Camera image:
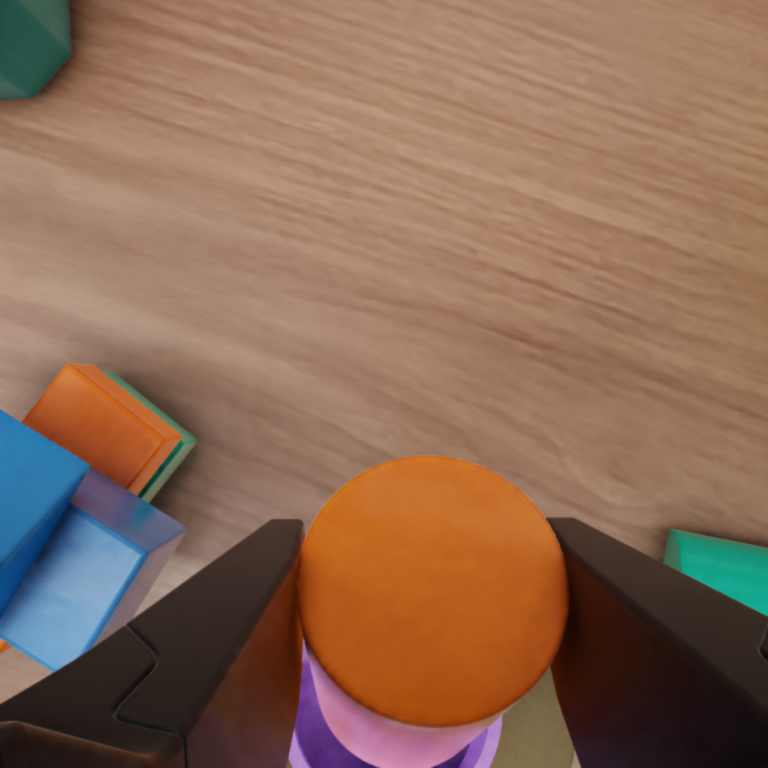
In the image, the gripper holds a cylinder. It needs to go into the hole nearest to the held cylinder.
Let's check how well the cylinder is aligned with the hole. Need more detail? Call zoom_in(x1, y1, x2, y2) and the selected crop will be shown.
zoom_in(180, 358, 590, 768)
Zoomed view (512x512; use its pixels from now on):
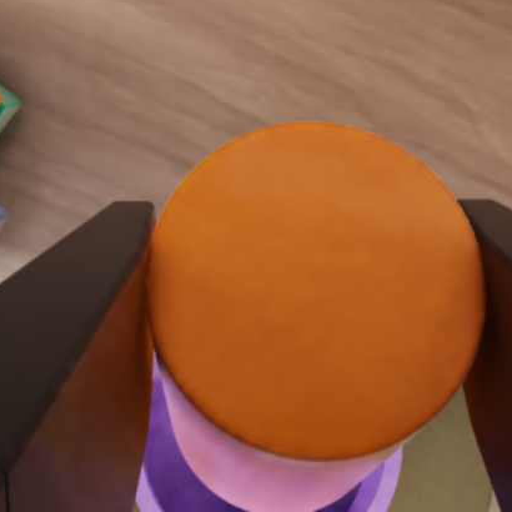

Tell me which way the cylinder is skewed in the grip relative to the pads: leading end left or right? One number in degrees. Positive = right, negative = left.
0

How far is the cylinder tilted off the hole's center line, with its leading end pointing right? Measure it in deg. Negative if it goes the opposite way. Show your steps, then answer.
Leading end at (279, 397)
50 mm back along its center line: (307, 306)
If it were straight, that would be at (330, 367)
The difference has a component of 20.9 px left
At about 10.9 px/mm, that's 20.9 / 10.9 = 1.9 mm
Its tail end leans asin(1.9 / 50) = 2° that way, so its leading end points right
Answer: +2

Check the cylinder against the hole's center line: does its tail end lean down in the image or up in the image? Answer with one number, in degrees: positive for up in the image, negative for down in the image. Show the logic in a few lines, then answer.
Leading end at (279, 397)
50 mm back along its center line: (307, 306)
If it were straight, that would be at (330, 367)
The difference has a component of 61.7 px up in the image
At about 11.32 px/mm, that's 61.7 / 11.32 = 5.5 mm
Its tail end leans asin(5.5 / 50) = 6° that way, so its leading end points down in the image
Answer: +6

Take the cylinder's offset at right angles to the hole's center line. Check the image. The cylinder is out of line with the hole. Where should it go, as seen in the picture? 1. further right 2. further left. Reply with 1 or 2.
2

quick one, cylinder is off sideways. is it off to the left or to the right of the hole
to the right

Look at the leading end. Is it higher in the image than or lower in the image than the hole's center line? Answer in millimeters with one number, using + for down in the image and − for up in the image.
-4.5

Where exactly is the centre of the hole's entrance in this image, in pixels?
(264, 434)

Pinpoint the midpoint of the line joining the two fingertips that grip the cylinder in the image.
(281, 252)

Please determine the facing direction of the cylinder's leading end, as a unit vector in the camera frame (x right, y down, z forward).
[-0.03, 0.46, 0.89]

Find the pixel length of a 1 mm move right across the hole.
7.4

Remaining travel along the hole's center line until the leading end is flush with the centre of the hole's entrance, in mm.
Hard to tell when looking along the axis: about 0 to 8 mm. A look from the side would settle it.

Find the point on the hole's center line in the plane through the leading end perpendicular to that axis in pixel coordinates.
(267, 433)

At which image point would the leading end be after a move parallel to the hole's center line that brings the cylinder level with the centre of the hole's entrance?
(275, 399)
